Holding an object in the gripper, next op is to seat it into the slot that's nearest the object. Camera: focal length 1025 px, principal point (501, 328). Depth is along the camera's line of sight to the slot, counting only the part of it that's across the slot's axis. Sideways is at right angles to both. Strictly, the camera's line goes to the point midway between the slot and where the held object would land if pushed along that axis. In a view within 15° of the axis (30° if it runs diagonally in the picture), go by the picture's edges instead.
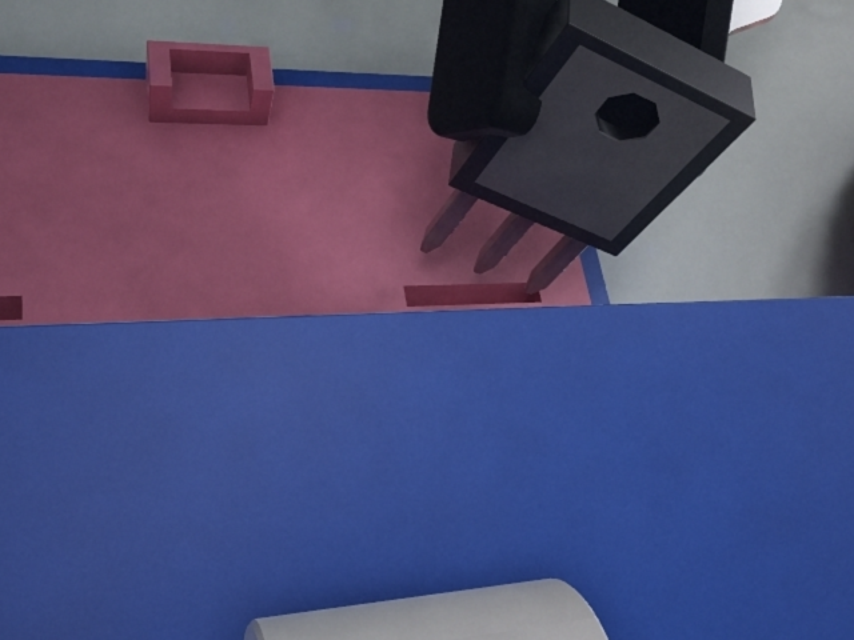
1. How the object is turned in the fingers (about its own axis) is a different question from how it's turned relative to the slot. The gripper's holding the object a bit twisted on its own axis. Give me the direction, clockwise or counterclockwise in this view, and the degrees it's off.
Clockwise, 16°
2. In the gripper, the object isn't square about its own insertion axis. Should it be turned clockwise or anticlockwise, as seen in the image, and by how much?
anticlockwise, 16°
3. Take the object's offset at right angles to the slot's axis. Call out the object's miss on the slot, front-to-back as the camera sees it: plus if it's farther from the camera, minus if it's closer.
+1 mm
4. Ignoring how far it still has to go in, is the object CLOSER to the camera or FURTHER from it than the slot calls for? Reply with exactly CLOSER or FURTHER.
FURTHER
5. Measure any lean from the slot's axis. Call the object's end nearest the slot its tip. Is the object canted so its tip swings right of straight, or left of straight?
Left
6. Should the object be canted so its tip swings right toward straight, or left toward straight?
Right
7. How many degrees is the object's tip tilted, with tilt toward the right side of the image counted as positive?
-7°
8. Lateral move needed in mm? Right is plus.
2 mm
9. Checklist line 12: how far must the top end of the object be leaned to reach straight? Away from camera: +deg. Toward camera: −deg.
-11°
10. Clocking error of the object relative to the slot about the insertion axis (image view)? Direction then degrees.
CW 18 deg
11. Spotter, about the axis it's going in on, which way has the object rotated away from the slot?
Clockwise
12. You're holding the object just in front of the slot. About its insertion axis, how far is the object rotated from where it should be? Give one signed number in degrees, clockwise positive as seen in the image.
+18°
